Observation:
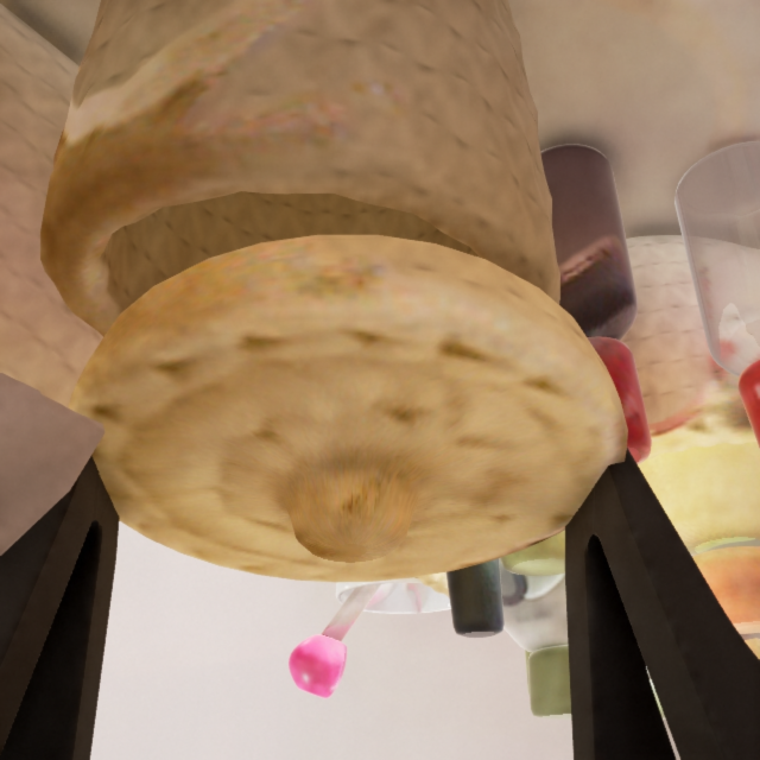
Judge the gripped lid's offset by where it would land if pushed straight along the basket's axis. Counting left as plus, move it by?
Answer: 6 mm
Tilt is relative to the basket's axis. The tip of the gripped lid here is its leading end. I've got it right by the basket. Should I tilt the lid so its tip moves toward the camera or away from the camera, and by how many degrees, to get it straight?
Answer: Tip toward the camera, 6.2°
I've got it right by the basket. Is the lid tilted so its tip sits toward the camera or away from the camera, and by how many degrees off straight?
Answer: Tip away from the camera, 6.2°
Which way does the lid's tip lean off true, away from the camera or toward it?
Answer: Away
